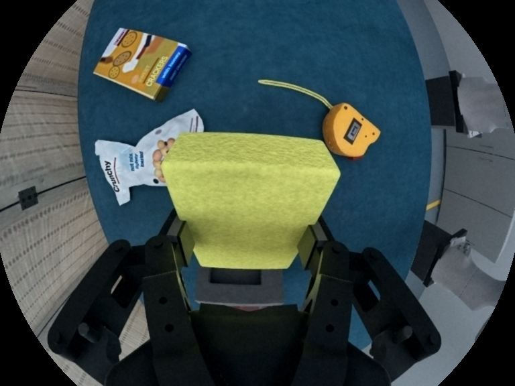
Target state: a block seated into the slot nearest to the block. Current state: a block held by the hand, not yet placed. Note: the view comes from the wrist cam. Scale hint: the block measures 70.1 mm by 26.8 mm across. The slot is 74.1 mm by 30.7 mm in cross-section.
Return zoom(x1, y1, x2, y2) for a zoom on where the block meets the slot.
zoom(130, 90, 420, 380)
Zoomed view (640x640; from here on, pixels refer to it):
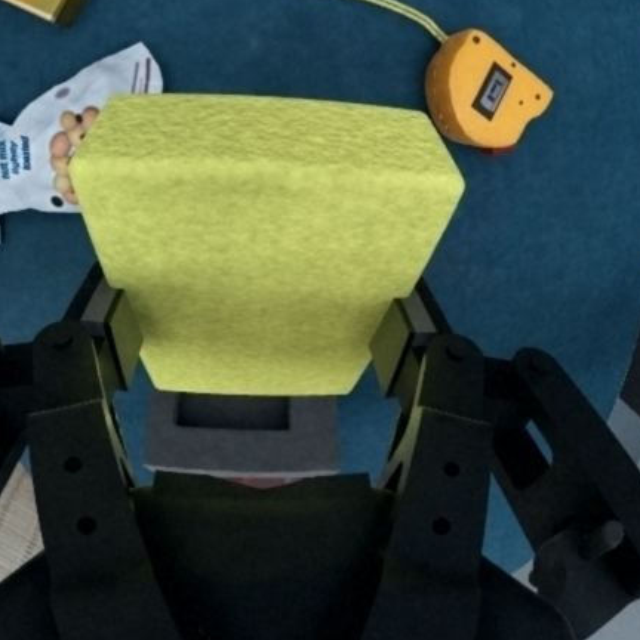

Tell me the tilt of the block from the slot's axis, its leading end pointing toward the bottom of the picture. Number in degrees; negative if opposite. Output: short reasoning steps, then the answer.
Leading end at [253, 363]
50 mm back along its center line: [258, 283]
If it were straight, that would be at [259, 290]
The difference has a component of 6.4 px toward the top of the picture
At about 3.18 px/mm, that's 6.4 / 3.18 = 2.0 mm
Its back end leans asin(2.0 / 50) = 2° that way, so its leading end points toward the bottom of the picture
Answer: 2

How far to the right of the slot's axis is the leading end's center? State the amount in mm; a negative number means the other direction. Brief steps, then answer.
Leading end at [253, 363], slot at [232, 406]
Gap along the axis ≈ 112.8 mm
Pushed straight in, it lands at [248, 430]
Its miss has a component of 17.1 px right
Scale that way ≈ 1.61 px/mm
Offset = 17.1 / 1.61 = 10.6 mm
Answer: 10.6

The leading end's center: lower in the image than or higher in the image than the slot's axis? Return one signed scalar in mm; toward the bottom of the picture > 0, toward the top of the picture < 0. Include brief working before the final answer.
Leading end at [253, 363], slot at [232, 406]
Gap along the axis ≈ 112.8 mm
Pushed straight in, it lands at [248, 430]
Its miss has a component of 23.4 px toward the bottom of the picture
Scale that way ≈ 1.5 px/mm
Offset = 23.4 / 1.5 = 15.6 mm
Answer: 15.6

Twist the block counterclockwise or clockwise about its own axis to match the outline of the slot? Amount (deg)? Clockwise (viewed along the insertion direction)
0 degrees

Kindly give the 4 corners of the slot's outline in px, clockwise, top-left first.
[176, 380], [290, 385], [291, 430], [172, 425]

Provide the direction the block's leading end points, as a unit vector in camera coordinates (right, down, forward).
[-0.09, 0.69, 0.71]

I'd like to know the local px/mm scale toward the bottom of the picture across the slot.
1.5
